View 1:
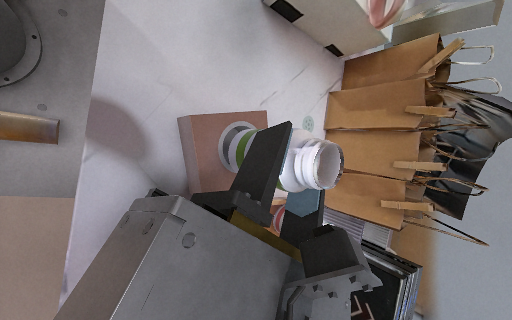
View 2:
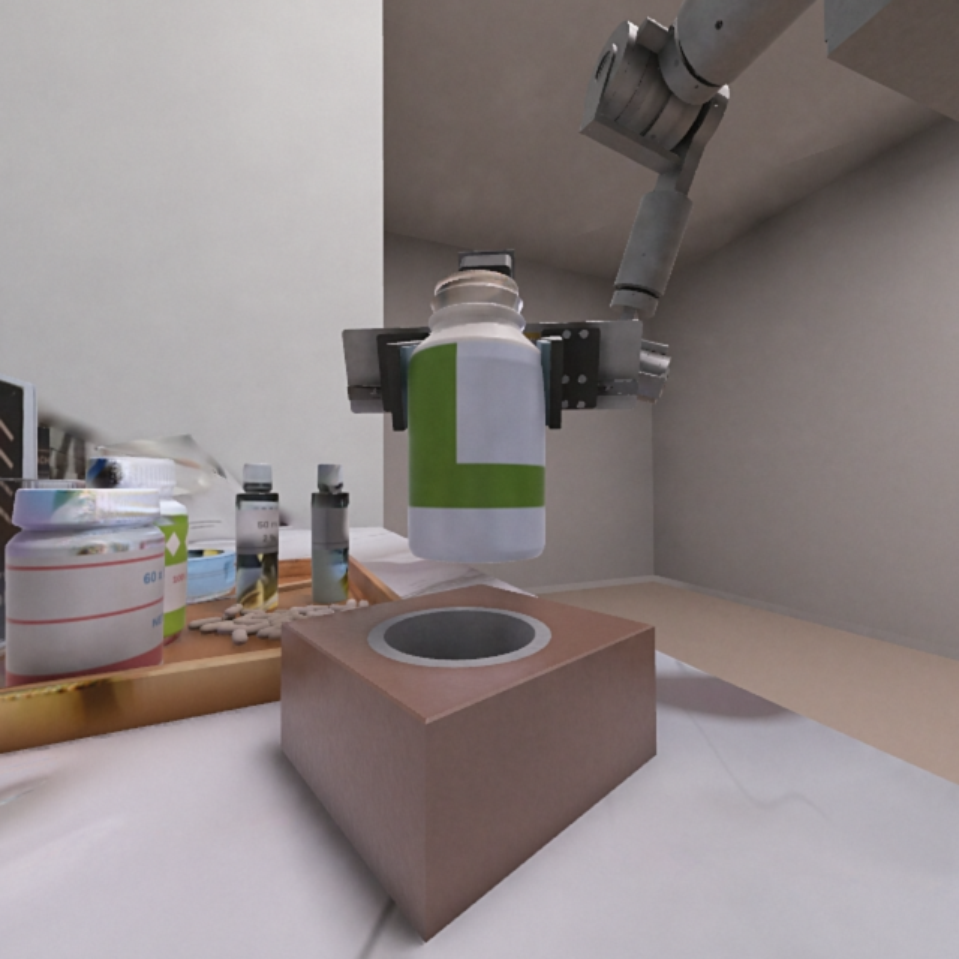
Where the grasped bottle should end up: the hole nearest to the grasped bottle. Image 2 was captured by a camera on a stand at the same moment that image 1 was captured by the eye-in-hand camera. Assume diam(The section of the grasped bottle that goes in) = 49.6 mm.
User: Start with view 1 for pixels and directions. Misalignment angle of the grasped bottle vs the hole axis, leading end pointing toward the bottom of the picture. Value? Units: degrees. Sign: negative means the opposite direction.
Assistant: 0
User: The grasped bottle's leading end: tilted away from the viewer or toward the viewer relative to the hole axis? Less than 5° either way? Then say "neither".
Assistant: neither
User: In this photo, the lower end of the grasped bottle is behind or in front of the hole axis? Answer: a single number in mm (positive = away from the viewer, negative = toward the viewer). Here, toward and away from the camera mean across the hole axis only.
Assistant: -8.6
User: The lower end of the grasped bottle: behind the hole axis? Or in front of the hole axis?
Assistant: in front
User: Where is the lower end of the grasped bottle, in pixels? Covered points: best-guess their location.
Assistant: x=247, y=152
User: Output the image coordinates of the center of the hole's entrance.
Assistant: x=242, y=147
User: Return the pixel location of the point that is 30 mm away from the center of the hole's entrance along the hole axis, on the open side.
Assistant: x=257, y=149
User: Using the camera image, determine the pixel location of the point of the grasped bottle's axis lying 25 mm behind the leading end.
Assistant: x=262, y=155
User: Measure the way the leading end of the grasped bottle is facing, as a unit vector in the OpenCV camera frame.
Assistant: [-0.59, -0.12, 0.80]
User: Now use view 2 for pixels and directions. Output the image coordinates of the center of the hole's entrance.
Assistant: x=460, y=631
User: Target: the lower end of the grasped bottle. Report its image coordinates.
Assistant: x=476, y=553
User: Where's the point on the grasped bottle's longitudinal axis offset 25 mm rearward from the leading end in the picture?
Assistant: x=476, y=484
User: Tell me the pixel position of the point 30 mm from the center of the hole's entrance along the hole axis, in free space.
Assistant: x=459, y=543
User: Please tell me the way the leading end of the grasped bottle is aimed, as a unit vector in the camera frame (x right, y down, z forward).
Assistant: [0.00, 1.00, -0.03]
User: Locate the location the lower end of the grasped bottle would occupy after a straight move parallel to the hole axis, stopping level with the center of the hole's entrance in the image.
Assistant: x=477, y=623
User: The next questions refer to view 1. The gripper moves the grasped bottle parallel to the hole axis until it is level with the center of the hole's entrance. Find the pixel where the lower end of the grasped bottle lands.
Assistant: x=235, y=151
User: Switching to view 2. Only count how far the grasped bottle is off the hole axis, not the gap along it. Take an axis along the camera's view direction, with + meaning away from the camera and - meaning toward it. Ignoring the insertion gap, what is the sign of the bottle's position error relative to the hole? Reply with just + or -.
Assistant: +
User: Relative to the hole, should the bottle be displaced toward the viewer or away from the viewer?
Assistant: Toward the viewer
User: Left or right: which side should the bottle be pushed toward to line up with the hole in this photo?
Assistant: left
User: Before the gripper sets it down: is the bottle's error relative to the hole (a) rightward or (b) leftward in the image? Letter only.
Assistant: a
